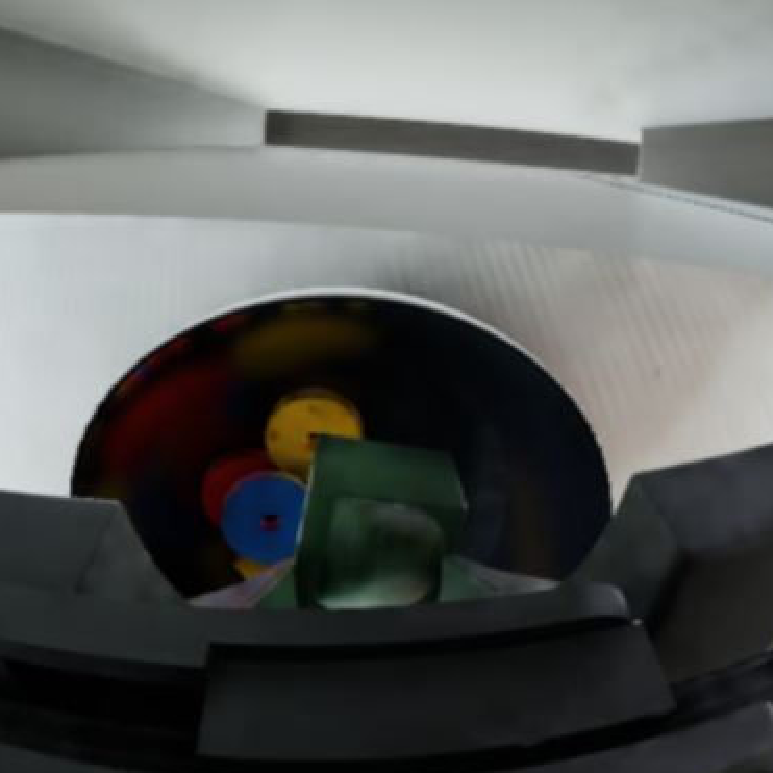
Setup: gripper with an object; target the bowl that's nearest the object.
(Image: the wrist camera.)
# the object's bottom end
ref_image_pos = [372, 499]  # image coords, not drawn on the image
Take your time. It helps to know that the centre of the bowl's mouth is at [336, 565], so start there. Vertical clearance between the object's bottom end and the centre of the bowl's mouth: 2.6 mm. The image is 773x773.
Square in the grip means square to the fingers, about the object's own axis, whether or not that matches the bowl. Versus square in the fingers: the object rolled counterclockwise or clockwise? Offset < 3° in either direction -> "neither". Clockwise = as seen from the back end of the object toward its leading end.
clockwise
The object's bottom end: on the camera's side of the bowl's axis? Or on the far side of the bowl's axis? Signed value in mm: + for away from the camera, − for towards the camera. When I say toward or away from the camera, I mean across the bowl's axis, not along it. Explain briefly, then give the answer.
Leading end at [372, 499], bowl at [336, 565]
Gap along the axis ≈ 2.6 mm
Pushed straight in, it lands at [372, 494]
Its miss has a component of 71.0 px towards the camera
Scale that way ≈ 2.66 px/mm
Offset = 71.0 / 2.66 = 26.7 mm
=> -26.7
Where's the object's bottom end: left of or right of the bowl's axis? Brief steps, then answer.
Leading end at [372, 499], bowl at [336, 565]
Gap along the axis ≈ 2.6 mm
Pushed straight in, it lands at [372, 494]
Its miss has a component of 33.5 px right
Scale that way ≈ 3.42 px/mm
Offset = 33.5 / 3.42 = 9.8 mm
=> right
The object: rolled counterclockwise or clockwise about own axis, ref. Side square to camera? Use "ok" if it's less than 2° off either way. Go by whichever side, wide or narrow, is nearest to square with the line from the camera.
clockwise
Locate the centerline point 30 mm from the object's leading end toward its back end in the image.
[373, 563]
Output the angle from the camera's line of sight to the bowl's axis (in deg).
39°
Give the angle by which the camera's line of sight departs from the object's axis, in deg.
32°
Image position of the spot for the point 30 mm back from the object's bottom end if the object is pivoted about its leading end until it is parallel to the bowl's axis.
[373, 564]
